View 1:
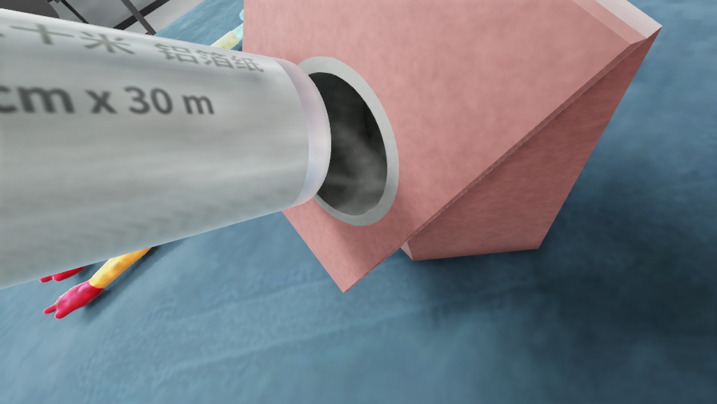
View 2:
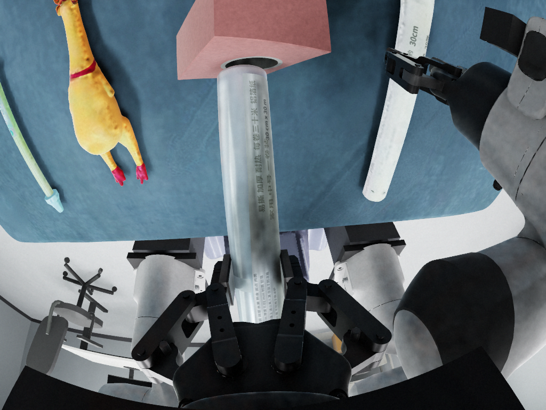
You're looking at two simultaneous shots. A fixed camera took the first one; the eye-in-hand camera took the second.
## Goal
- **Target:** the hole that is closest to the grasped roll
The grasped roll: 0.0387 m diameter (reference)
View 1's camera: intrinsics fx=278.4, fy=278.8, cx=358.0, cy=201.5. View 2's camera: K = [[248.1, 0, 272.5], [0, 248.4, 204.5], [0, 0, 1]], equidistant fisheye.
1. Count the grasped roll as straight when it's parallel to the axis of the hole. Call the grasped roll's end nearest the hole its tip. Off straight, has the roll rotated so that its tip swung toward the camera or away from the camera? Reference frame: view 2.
Away from the camera
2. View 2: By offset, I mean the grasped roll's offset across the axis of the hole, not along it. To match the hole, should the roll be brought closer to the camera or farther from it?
Farther
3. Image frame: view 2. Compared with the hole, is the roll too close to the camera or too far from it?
Too close
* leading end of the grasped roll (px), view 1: [288, 136]
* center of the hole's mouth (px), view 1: [331, 150]
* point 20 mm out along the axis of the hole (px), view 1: [270, 174]
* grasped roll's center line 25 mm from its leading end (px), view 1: [190, 142]
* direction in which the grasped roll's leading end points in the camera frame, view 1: [0.66, -0.22, 0.72]
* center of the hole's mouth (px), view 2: [251, 64]
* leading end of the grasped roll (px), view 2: [241, 74]
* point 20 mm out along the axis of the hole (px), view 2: [253, 88]
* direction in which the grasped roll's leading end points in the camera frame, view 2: [-0.08, -0.99, -0.10]
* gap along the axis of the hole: 8.6 mm
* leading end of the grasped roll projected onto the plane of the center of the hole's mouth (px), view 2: [241, 64]
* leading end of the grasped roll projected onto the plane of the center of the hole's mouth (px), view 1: [312, 129]
